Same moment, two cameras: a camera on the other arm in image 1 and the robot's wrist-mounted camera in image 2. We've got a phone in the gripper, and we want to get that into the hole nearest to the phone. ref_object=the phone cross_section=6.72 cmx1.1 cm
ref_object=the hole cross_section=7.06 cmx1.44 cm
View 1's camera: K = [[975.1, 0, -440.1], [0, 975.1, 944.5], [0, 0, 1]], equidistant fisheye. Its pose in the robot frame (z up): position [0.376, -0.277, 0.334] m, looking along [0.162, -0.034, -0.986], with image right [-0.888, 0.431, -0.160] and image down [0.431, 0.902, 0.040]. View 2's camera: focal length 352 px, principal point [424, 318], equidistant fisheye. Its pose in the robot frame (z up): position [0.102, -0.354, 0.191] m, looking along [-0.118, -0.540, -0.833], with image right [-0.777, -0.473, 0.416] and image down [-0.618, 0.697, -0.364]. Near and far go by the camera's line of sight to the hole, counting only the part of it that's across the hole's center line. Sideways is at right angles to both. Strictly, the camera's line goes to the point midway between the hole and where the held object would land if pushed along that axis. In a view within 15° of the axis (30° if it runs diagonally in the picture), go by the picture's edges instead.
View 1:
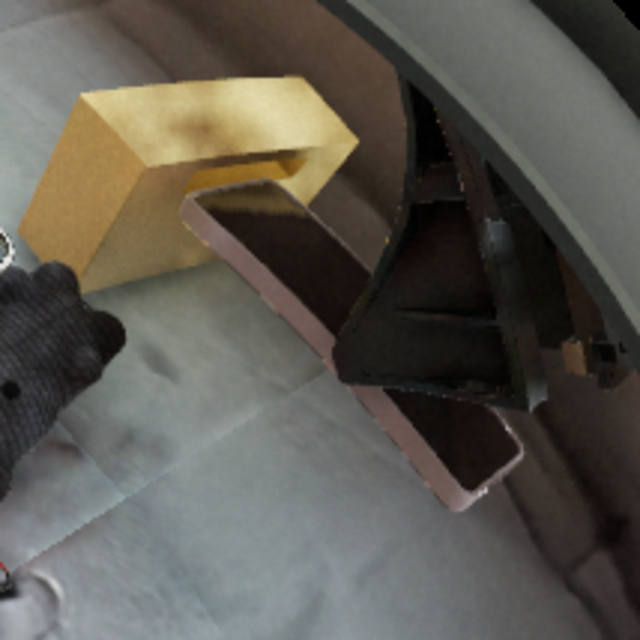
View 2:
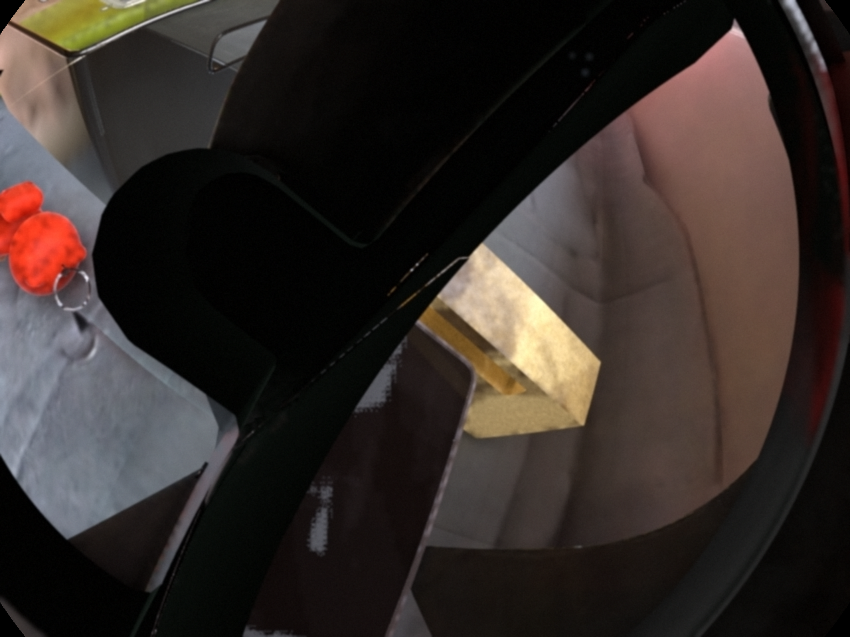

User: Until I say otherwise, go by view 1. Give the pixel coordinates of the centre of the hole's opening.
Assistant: [247, 174]
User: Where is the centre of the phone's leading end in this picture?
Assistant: [222, 192]
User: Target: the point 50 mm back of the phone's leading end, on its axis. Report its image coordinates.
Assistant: [323, 285]
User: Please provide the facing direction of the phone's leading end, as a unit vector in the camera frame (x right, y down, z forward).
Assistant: [-0.52, -0.84, 0.19]
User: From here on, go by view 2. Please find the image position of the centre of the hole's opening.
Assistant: [456, 342]
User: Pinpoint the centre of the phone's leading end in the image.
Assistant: [413, 325]
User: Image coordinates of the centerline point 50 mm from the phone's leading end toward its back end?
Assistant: [362, 440]
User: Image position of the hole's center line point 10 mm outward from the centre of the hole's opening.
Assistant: [444, 362]
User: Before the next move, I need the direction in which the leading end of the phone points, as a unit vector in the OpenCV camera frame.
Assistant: [0.31, -0.71, 0.63]
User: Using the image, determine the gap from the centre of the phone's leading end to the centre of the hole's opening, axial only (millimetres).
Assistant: 4 mm
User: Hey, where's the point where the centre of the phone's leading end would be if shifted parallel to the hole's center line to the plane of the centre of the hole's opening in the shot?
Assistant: [419, 317]
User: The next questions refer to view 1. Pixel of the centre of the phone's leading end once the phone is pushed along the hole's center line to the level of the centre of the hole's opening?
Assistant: [215, 183]
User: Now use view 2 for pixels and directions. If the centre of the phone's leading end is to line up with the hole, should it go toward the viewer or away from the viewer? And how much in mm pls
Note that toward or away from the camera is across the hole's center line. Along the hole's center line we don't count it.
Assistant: away, 1 mm
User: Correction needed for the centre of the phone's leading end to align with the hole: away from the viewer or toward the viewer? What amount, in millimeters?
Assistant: away, 1 mm
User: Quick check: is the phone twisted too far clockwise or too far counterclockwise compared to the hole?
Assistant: clockwise
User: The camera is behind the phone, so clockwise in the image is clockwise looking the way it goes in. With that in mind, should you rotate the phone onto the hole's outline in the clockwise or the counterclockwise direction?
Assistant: Rotate it in the counterclockwise direction.
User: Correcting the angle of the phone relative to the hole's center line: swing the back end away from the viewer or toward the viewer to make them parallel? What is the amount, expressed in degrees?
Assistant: away, 6.3°
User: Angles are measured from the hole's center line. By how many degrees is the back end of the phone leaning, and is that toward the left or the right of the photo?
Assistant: 8.8°, toward the right.
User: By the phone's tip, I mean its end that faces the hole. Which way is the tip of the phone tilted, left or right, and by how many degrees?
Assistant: Left, 8.8 degrees
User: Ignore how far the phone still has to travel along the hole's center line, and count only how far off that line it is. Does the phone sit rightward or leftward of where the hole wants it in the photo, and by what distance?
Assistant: Leftward, 18 mm
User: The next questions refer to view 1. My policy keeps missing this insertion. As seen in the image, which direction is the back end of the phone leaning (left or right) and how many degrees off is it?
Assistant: Right, 10.8 degrees
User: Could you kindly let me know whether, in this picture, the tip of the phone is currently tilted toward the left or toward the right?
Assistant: The tip is tilted toward the left.
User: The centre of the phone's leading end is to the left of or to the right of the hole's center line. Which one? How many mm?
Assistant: left, 13 mm
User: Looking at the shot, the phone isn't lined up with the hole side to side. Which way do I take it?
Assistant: Right
